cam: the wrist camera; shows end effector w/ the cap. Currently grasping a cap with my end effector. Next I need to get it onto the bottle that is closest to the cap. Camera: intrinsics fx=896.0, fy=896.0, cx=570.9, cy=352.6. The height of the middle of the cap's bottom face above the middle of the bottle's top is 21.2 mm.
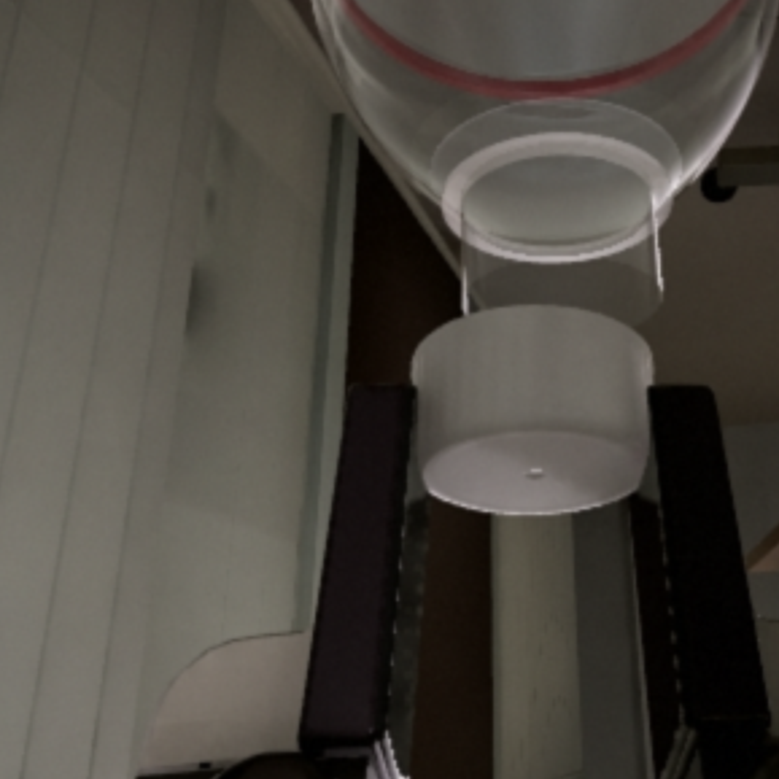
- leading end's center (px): [533, 370]
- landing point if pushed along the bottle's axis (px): [528, 211]
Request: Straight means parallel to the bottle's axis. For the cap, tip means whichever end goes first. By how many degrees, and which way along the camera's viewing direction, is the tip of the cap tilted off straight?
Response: 8° away from the camera
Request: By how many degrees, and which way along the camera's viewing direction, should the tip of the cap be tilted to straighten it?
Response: 8° toward the camera
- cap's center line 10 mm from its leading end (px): [534, 450]
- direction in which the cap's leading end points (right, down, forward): [-0.04, -0.87, 0.50]
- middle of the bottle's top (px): [558, 211]
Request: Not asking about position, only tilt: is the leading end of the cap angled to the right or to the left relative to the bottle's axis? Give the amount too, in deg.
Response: 0°
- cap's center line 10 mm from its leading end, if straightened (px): [535, 454]
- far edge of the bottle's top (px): [558, 265]
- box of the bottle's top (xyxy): [441, 141, 674, 265]
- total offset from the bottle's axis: 3.6 mm
